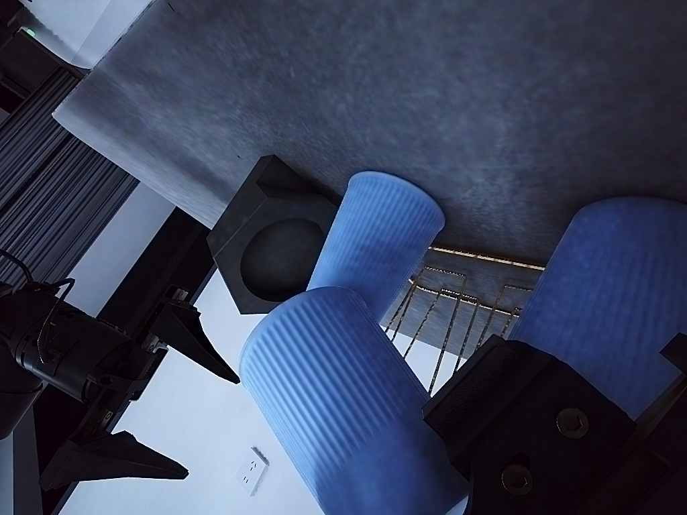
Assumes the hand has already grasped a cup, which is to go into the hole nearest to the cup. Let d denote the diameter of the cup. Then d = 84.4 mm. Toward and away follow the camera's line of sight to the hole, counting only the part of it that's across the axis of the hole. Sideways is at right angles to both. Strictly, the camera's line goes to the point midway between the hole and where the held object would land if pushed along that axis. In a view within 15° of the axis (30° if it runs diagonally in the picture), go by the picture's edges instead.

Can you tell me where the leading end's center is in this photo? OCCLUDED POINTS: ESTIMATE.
[308, 344]
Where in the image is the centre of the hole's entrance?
[289, 262]
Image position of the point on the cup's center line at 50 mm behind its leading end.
[354, 412]
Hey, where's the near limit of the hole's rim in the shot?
[267, 225]
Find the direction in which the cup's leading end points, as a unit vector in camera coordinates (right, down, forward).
[-0.52, -0.48, 0.71]
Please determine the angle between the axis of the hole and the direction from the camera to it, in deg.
35°
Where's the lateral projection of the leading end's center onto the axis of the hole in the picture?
[346, 345]
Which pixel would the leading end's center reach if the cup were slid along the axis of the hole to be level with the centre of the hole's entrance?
[258, 257]
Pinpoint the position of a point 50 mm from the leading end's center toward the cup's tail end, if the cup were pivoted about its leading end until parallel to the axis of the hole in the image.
[347, 413]
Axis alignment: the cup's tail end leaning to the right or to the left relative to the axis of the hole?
right
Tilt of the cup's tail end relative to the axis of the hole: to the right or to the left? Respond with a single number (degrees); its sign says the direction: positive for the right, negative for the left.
3
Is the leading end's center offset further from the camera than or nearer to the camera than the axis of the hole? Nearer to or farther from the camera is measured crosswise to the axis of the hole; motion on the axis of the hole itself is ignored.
nearer
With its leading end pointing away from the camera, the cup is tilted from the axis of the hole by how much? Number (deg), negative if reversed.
-4
